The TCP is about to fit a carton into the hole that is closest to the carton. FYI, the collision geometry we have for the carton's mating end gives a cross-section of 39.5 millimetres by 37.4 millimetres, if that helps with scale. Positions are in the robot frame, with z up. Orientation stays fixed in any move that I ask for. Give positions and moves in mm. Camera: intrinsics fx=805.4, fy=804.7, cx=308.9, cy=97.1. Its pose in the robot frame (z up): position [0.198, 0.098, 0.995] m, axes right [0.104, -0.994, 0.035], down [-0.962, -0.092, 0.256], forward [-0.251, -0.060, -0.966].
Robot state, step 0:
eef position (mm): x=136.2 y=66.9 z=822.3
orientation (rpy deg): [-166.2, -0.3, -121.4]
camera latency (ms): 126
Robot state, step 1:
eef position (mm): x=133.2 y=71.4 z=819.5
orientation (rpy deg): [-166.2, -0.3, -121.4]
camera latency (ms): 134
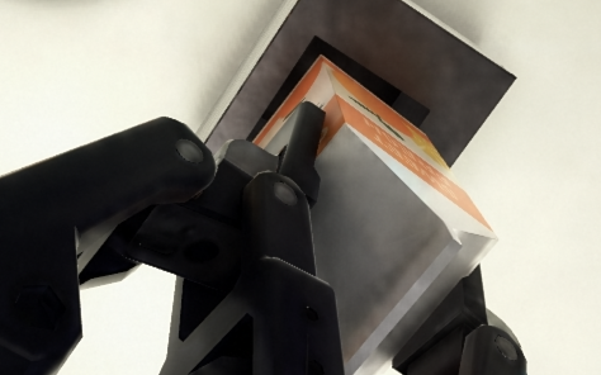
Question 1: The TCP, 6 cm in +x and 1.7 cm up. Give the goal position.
x=193.2 y=71.4 z=836.5
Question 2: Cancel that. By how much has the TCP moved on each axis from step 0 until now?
x=-3.0 y=4.5 z=-2.8
